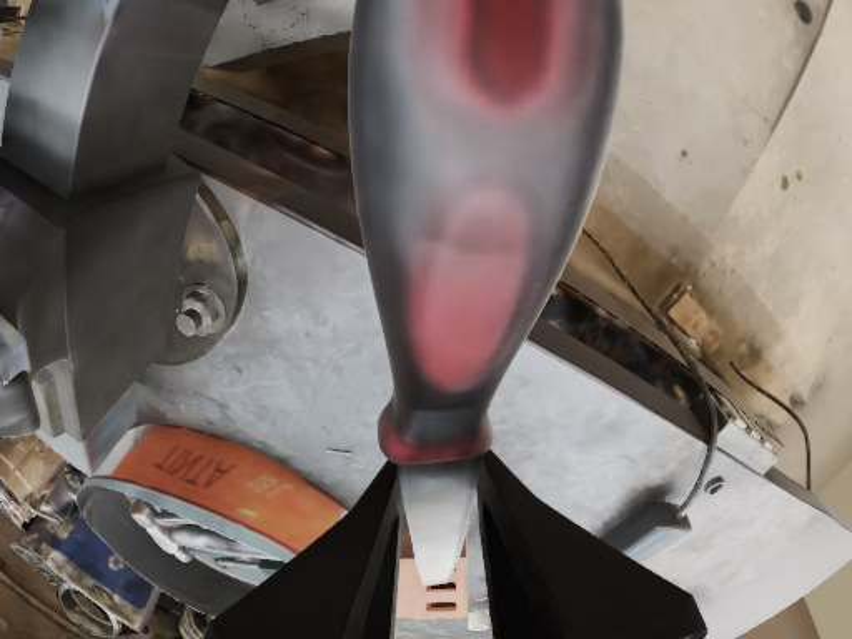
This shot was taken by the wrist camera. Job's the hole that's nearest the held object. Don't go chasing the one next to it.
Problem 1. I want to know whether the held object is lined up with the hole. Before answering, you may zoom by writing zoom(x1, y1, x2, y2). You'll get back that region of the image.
zoom(360, 469, 530, 639)
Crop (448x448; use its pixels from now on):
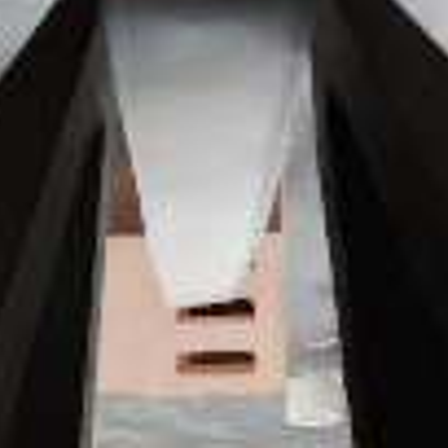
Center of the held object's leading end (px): (199, 298)
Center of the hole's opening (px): (215, 310)
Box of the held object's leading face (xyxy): [166, 286, 232, 309]
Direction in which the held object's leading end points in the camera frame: [0.01, 0.75, 0.66]
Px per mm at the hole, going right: 3.7
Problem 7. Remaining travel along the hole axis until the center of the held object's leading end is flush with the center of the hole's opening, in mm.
Hard to tell from nearly end-on: about 0 to 26 mm. A look from the side would help.
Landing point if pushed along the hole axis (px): (205, 295)
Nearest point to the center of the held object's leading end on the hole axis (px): (209, 314)
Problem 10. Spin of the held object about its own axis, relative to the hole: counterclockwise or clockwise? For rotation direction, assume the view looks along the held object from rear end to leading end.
Counterclockwise
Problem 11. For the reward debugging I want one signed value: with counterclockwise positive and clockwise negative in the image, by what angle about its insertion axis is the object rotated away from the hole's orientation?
9°
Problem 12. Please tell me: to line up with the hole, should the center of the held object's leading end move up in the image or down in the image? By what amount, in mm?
Down, 4.6 mm
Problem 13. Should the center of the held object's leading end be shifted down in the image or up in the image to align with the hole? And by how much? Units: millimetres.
Down, 4.6 mm
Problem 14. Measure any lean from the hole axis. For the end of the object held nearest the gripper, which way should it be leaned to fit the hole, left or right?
left
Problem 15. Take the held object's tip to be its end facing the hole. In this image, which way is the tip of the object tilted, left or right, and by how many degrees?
Left, 7 degrees
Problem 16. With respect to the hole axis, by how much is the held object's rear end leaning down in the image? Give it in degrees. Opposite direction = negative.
-13
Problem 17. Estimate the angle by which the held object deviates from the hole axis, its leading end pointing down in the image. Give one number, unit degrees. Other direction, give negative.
13
